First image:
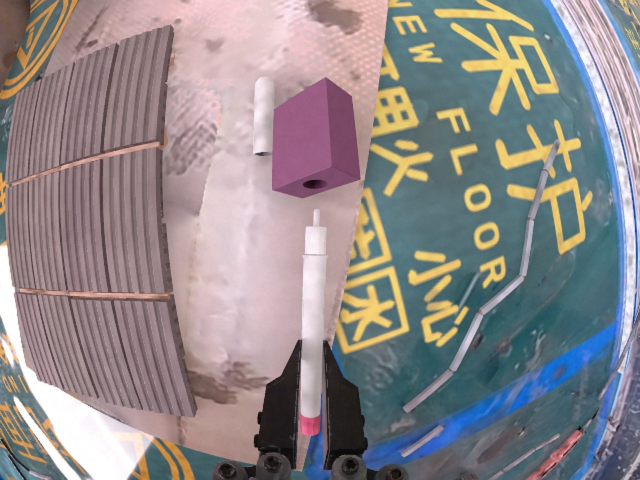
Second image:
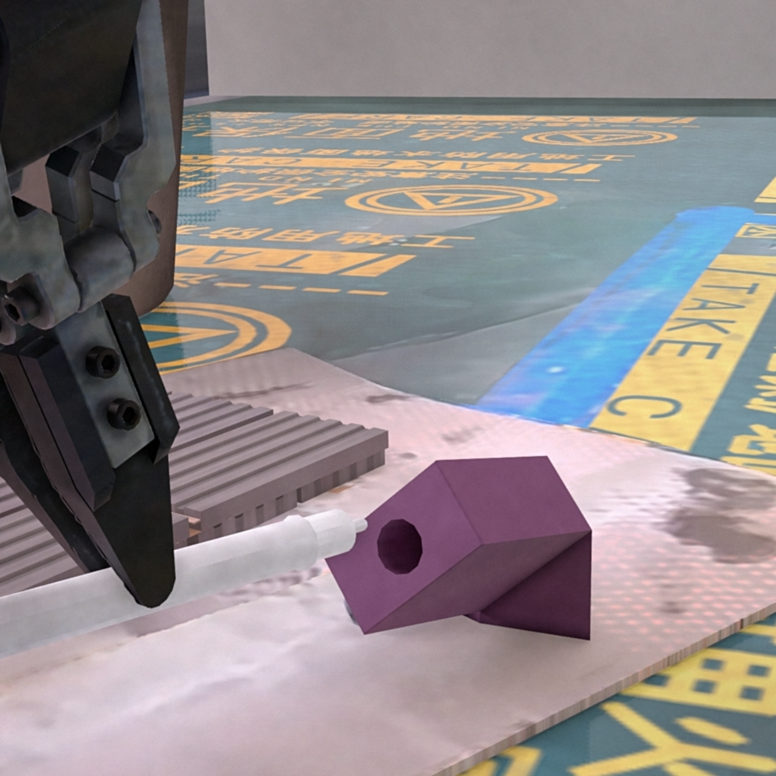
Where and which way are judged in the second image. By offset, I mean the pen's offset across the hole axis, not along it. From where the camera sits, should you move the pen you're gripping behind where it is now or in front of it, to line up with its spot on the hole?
Behind
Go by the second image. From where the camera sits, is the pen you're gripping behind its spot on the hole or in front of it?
In front
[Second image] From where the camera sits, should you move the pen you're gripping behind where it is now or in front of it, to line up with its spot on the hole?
Behind
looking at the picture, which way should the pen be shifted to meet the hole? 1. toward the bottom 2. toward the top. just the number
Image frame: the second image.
1
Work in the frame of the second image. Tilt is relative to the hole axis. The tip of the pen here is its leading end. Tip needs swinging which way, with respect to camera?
Away from the camera.
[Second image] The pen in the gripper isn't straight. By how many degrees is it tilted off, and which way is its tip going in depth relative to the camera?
6°, tip toward the camera
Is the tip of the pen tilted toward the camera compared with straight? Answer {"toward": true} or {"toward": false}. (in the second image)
{"toward": true}
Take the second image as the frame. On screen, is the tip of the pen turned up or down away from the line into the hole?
up
